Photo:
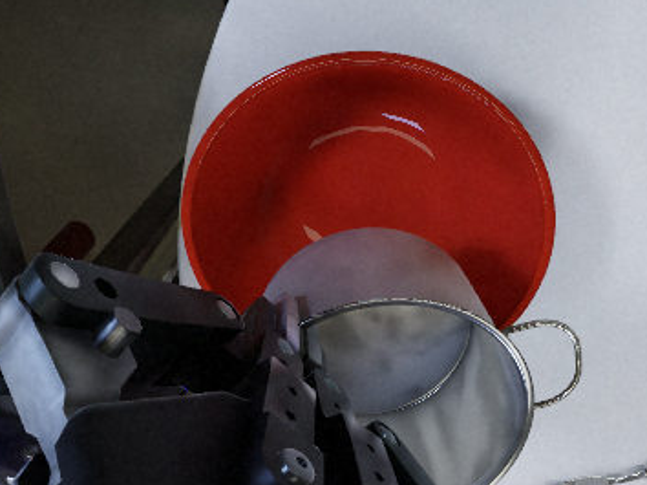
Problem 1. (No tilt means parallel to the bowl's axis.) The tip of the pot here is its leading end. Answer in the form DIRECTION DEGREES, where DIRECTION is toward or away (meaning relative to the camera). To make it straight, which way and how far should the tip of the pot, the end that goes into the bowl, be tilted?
toward 10
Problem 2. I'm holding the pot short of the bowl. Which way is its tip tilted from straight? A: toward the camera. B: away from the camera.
B
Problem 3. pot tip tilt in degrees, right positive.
-7
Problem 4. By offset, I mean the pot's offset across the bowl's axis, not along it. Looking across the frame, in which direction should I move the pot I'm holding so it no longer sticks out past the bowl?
To the left.
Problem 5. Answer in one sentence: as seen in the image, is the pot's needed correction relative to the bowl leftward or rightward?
Its needed correction is leftward.
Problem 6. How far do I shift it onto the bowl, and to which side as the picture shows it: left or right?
4.6 mm to the left
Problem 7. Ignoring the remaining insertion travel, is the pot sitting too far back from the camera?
Yes.
